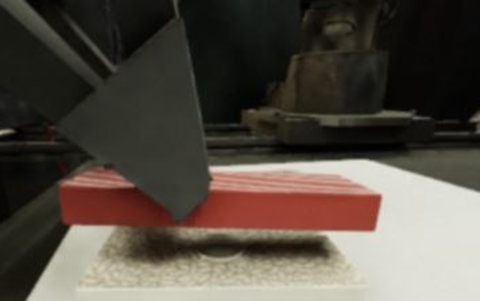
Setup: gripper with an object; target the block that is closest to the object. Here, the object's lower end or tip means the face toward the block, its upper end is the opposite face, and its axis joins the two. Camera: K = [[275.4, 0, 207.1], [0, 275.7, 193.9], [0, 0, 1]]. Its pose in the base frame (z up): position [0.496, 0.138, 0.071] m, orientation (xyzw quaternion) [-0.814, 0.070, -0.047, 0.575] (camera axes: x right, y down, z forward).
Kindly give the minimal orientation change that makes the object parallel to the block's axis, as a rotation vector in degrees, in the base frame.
[4, -3, 0]

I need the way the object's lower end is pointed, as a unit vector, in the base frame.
[-0.05, -0.06, -1.00]

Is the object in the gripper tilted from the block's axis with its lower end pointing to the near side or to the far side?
near side
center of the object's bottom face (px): x=219, y=212
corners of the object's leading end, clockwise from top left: x=60, y=226, x=98, y=196, x=332, y=202, x=379, y=232
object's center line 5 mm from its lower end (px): x=220, y=195
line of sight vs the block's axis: 60 degrees
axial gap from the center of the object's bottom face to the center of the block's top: 10.3 mm
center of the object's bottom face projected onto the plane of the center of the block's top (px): x=219, y=244
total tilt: 5 degrees
